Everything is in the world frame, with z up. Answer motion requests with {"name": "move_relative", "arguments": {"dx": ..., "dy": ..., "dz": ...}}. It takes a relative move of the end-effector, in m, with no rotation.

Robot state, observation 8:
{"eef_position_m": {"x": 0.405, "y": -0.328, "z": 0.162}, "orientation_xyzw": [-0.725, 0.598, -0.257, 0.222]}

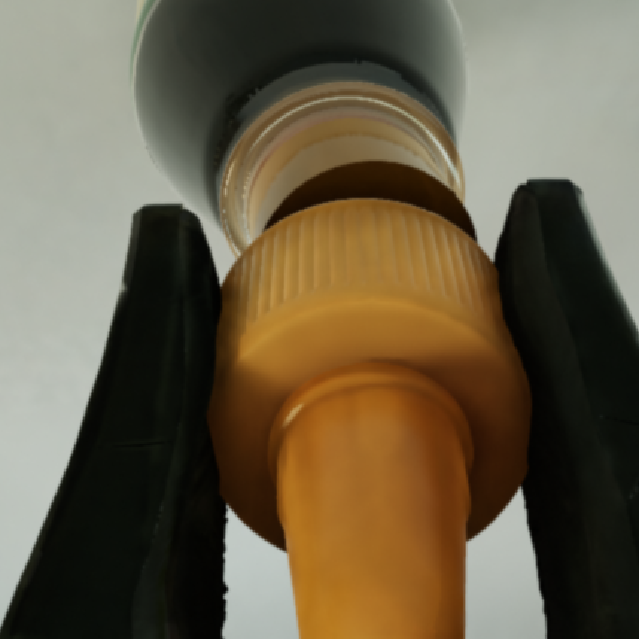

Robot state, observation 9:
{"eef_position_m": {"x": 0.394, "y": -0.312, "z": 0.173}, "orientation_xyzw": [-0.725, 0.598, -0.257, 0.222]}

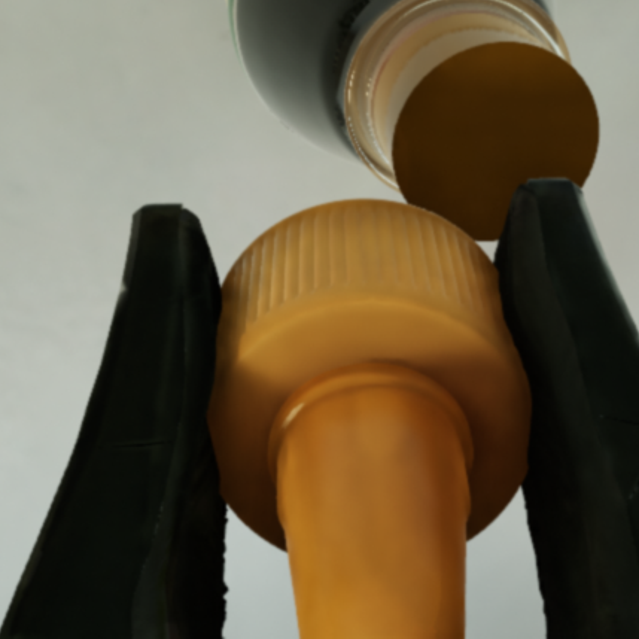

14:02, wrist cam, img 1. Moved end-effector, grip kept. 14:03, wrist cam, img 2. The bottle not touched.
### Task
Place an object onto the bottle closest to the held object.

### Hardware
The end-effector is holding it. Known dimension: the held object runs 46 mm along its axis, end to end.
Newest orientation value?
[-0.725, 0.598, -0.257, 0.222]
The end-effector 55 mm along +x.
{"name": "move_relative", "arguments": {"dx": 0.055, "dy": 0.000, "dz": 0.000}}
